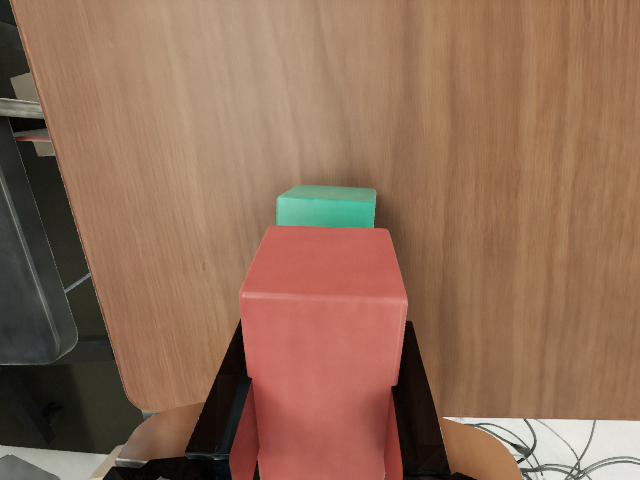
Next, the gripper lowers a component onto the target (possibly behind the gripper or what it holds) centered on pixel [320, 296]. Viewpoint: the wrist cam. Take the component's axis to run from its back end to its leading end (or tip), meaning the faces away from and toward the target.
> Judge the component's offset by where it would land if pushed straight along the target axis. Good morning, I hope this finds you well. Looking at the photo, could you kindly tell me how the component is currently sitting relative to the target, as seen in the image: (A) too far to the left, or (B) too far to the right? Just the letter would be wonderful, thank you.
B
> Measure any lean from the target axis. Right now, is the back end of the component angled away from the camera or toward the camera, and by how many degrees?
Away from the camera, 8 degrees
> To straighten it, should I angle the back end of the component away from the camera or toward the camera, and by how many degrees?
Toward the camera, 8 degrees
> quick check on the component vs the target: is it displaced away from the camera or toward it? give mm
away from the camera, 2 mm
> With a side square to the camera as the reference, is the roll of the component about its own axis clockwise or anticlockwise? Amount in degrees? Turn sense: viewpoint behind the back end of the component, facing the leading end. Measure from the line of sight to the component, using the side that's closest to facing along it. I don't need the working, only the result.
Anticlockwise, 3 degrees
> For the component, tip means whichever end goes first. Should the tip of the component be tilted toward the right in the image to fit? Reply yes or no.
yes
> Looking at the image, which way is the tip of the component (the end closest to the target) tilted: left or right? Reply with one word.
left
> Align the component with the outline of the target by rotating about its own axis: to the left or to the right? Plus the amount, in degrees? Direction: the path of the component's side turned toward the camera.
Right, 1 degree
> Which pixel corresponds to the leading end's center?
[326, 324]
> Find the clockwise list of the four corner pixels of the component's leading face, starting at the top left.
[268, 223], [389, 227], [372, 402], [279, 397]
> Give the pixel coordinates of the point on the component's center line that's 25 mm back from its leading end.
[320, 400]
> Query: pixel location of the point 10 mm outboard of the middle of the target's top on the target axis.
[314, 311]
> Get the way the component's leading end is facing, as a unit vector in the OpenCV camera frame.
[0.07, -0.44, 0.90]
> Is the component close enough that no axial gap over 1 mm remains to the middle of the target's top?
No
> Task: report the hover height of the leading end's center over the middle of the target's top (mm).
10 mm
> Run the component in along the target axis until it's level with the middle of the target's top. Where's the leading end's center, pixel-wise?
[331, 308]
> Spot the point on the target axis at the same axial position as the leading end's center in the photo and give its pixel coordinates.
[314, 311]
